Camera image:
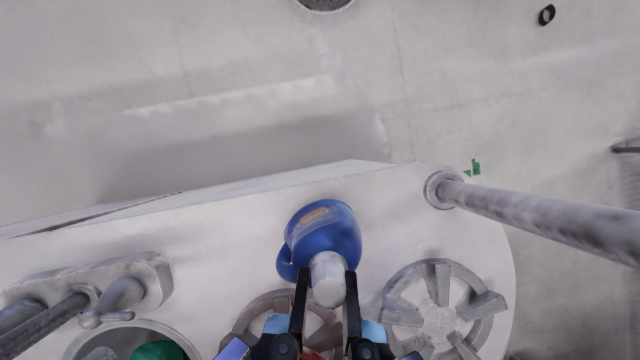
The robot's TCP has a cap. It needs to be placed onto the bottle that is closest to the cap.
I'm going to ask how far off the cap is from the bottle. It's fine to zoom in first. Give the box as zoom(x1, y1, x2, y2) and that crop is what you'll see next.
zoom(270, 220, 370, 320)
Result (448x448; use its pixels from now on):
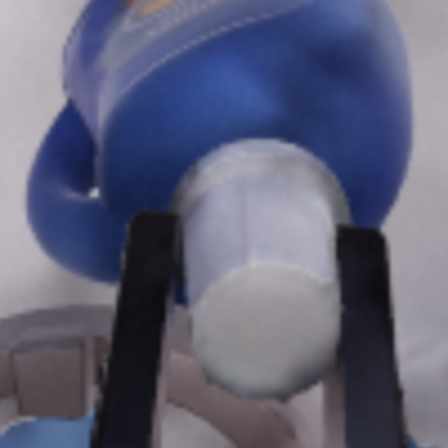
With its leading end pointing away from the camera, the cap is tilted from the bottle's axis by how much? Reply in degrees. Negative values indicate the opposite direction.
-5
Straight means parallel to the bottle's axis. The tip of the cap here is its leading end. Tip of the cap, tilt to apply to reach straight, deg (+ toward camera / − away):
-5°
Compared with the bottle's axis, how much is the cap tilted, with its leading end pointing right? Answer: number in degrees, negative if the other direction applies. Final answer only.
+2
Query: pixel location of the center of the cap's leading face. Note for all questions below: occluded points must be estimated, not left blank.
(258, 221)
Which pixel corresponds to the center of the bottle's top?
(257, 209)
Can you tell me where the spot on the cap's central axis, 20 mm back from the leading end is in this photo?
(266, 313)
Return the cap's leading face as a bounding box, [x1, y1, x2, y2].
[166, 137, 349, 302]
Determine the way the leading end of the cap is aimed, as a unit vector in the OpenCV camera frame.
[-0.02, -0.19, 0.98]
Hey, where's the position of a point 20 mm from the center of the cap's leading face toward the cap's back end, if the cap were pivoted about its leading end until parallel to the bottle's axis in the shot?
(270, 300)
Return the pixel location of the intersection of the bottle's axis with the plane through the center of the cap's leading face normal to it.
(259, 218)
